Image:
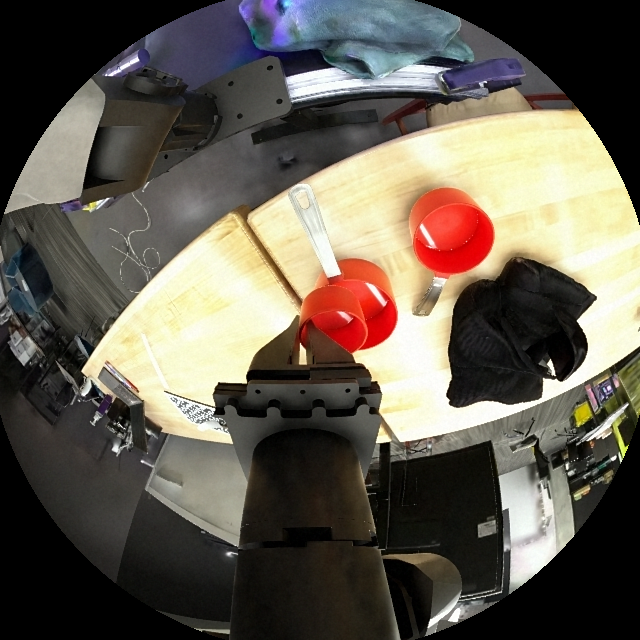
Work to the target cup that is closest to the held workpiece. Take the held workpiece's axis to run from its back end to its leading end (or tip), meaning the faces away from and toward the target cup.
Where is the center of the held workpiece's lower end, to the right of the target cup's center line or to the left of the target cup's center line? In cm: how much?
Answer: left, 2.1 cm

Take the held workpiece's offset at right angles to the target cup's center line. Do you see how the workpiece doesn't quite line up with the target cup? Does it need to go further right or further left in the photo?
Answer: It needs to go further right.

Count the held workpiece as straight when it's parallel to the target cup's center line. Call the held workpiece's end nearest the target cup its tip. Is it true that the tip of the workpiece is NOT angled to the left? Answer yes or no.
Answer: no

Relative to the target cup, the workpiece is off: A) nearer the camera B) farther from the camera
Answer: A

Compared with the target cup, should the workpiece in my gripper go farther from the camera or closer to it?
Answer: It should go farther from the camera.

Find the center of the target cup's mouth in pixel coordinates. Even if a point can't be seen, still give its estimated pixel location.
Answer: (352, 319)

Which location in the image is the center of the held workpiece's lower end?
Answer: (330, 308)

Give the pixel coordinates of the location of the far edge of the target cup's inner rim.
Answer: (347, 349)

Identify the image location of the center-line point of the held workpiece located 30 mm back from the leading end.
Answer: (332, 332)

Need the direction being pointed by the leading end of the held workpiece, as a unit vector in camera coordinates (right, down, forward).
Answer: [-0.03, -0.65, 0.76]

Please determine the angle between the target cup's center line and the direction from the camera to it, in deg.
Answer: 39.8 degrees

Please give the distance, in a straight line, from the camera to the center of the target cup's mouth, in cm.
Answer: 21.9 cm

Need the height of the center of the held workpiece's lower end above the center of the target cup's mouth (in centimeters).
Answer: 0.9 cm

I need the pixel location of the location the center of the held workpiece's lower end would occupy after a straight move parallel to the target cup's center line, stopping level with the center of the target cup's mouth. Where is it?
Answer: (331, 302)
